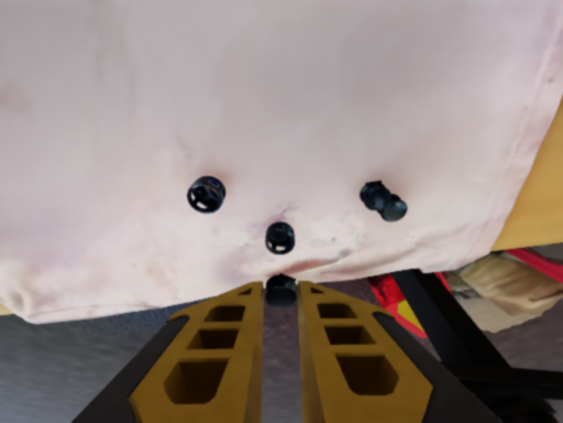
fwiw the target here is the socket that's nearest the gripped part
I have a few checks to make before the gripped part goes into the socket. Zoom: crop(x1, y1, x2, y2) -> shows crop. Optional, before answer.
crop(230, 190, 340, 300)
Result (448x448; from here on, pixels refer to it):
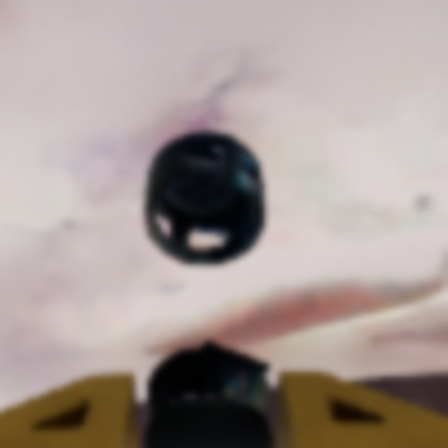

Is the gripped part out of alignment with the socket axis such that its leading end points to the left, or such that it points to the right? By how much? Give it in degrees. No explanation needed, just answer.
0°

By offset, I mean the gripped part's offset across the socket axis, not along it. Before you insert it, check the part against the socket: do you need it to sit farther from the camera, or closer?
Closer

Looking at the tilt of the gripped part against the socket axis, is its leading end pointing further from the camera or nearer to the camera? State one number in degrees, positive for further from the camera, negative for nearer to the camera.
-1

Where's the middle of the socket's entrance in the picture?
(205, 223)

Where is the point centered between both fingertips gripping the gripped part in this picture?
(207, 401)

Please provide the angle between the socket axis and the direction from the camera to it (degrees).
40

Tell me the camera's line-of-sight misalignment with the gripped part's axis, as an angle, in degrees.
51

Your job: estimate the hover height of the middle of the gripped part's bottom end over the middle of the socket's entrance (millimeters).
25.1

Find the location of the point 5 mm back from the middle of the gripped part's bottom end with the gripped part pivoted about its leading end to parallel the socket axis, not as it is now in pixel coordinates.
(207, 425)

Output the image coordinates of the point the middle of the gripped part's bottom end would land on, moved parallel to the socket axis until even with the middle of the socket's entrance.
(206, 232)

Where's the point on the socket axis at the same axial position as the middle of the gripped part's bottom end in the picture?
(206, 375)
